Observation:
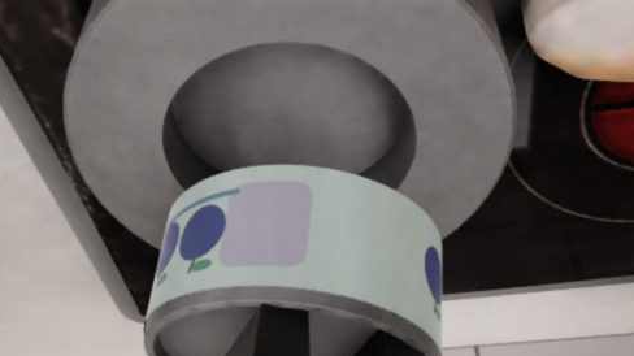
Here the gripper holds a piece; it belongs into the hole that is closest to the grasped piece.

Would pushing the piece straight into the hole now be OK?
Not yet. Swing the piece's back end 5° right and 10° towards the camera, pivoting on its leading end. Move the piece 3.9 mm left. Then slide it straight in.
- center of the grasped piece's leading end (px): (303, 246)
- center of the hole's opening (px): (289, 149)
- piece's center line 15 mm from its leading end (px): (296, 304)
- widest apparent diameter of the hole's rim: 254 px
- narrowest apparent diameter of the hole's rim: 190 px
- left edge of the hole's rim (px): (163, 147)
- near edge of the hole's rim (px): (289, 41)
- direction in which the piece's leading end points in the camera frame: [0.11, -0.85, 0.51]
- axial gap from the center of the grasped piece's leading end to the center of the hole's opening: 34.3 mm
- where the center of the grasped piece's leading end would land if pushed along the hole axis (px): (303, 148)
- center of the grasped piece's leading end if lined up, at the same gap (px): (286, 248)
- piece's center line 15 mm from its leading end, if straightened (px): (302, 298)
